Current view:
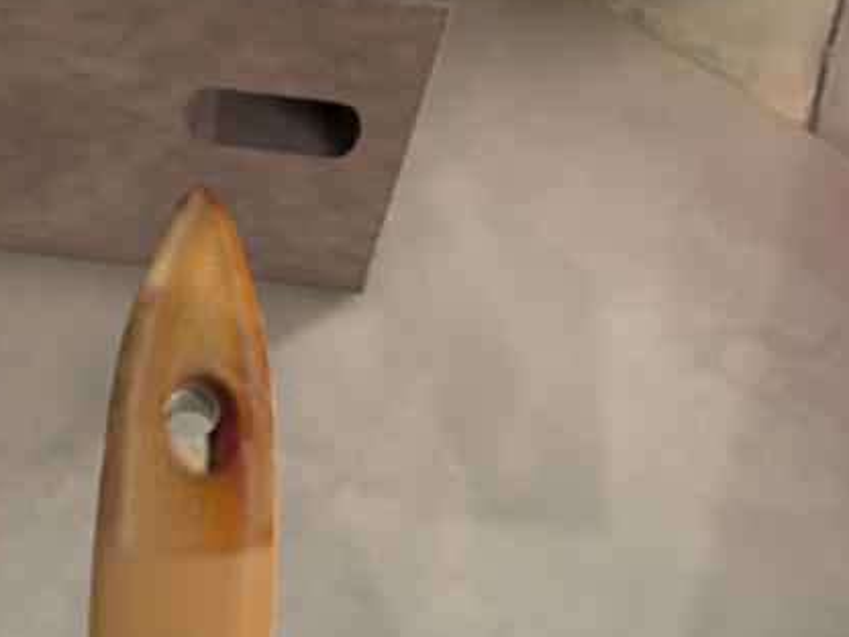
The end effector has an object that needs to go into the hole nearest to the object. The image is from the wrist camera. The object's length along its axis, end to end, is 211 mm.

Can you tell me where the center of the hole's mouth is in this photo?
[272, 123]
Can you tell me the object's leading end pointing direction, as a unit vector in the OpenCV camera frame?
[0.03, -0.83, 0.56]
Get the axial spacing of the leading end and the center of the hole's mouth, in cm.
1.45 cm
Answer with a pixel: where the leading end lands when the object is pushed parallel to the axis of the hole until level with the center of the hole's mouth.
[214, 99]
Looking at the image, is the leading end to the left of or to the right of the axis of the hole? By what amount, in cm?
left, 0.84 cm
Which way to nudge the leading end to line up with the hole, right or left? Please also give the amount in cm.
right, 0.84 cm
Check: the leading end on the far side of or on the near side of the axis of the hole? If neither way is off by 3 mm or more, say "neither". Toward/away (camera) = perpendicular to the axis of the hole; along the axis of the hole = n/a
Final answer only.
near side
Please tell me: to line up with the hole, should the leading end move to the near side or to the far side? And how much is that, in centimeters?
far side, 0.43 cm
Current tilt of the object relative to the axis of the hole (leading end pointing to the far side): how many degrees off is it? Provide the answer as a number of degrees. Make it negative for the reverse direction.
-1
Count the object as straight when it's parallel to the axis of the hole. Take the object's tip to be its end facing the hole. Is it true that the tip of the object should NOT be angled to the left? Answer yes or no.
yes
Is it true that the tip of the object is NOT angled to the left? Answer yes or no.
no
